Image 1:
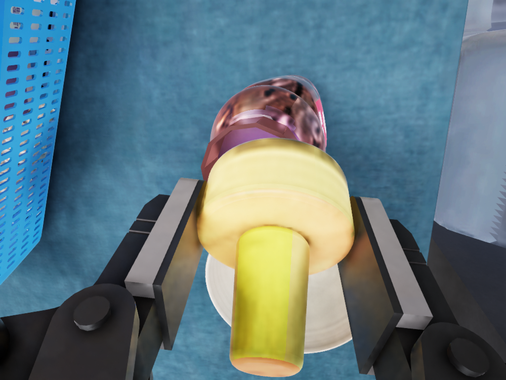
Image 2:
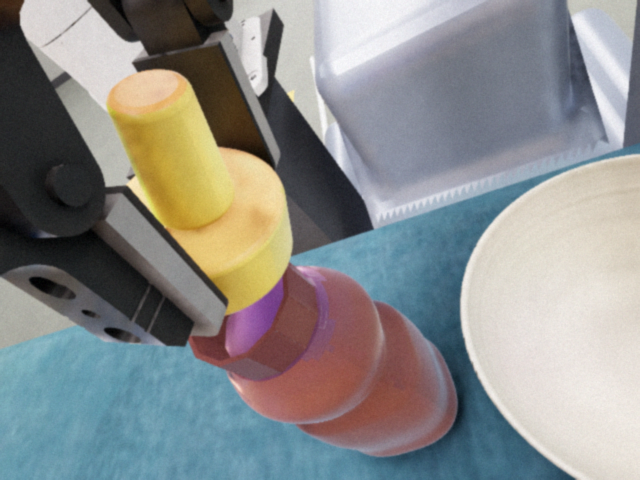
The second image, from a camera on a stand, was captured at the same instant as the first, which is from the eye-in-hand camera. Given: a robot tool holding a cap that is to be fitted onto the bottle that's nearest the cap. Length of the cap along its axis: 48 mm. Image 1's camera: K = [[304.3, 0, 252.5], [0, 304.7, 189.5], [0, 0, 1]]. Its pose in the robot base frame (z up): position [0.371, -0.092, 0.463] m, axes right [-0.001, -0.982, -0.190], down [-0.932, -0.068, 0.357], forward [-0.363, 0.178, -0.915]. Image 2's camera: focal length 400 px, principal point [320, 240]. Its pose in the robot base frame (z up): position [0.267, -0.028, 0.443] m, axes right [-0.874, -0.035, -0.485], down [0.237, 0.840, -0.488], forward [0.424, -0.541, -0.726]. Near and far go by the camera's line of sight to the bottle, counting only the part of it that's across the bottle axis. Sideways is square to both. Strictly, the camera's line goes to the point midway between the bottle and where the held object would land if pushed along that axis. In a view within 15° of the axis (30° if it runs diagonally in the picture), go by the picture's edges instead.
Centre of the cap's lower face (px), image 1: [276, 189]
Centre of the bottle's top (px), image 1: [250, 175]
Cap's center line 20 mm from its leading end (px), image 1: [272, 246]
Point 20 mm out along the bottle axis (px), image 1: [236, 198]
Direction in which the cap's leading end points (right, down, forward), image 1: [0.10, -0.74, 0.67]
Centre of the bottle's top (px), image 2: [234, 300]
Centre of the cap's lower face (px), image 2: [216, 251]
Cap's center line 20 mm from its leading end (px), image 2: [194, 200]
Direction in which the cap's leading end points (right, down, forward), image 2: [0.05, 0.60, 0.80]
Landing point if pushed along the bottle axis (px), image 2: [240, 268]
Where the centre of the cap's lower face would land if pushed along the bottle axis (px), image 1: [280, 178]
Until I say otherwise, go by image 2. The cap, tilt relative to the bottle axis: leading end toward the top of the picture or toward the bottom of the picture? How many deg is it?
18.3 degrees down
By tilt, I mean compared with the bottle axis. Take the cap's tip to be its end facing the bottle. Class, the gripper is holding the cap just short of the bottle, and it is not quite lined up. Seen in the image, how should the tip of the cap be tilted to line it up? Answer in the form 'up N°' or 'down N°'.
up 18.3°
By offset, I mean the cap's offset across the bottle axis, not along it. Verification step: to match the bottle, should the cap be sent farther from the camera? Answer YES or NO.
NO
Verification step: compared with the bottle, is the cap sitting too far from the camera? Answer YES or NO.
YES
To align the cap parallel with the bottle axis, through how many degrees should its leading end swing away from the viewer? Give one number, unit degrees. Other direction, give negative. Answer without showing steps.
-19.6
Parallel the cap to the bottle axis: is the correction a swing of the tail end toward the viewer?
No
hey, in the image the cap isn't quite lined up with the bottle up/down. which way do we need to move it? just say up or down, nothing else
down
